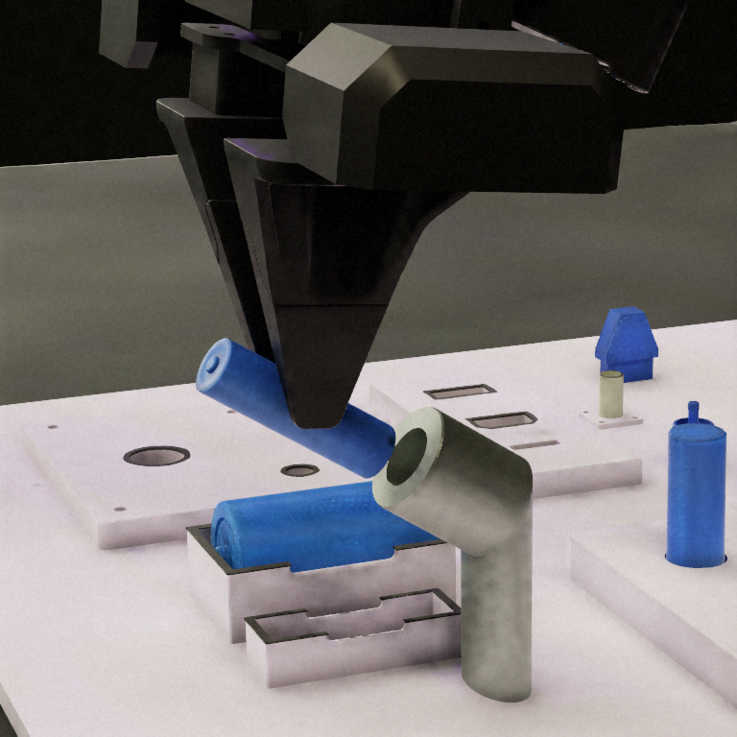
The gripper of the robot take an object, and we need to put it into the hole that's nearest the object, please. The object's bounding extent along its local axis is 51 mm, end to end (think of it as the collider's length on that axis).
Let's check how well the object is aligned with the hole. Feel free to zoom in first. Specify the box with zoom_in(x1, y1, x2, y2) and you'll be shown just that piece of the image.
zoom_in(180, 340, 460, 620)
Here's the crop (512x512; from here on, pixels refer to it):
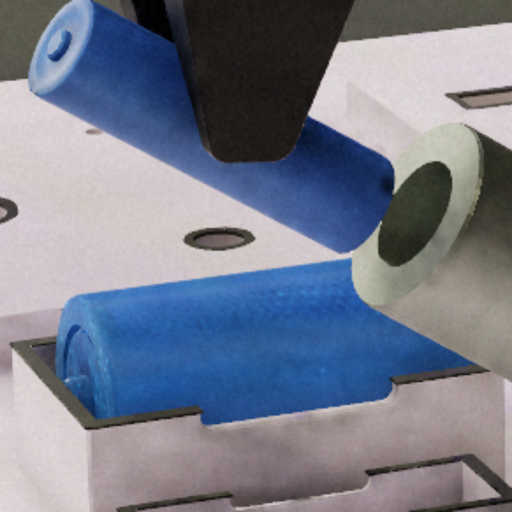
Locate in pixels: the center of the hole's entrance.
(414, 213)
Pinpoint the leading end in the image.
(364, 207)
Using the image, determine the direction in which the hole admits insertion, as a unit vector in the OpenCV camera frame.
[0.78, 0.44, 0.43]
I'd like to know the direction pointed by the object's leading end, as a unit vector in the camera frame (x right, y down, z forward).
[0.78, 0.43, 0.45]
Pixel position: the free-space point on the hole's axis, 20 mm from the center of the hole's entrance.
(296, 148)
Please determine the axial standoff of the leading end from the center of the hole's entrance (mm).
6 mm
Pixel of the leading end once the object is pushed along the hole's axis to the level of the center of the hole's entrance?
(399, 226)
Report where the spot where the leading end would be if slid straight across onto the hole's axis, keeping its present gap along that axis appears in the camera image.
(379, 194)
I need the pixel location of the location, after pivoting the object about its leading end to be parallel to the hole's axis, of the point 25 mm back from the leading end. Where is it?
(215, 125)
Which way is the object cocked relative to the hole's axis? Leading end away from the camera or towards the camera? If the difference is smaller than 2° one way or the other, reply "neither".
neither
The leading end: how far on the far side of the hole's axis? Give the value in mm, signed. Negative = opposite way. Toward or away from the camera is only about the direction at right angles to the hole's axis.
+2
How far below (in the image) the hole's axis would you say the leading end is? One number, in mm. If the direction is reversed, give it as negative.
+2
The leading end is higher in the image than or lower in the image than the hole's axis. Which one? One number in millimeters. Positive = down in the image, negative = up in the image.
+2
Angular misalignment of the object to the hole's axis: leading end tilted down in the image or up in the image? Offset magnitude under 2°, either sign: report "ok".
ok
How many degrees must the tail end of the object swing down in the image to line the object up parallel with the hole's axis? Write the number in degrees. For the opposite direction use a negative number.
-0.8
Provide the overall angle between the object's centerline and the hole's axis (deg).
1.5°
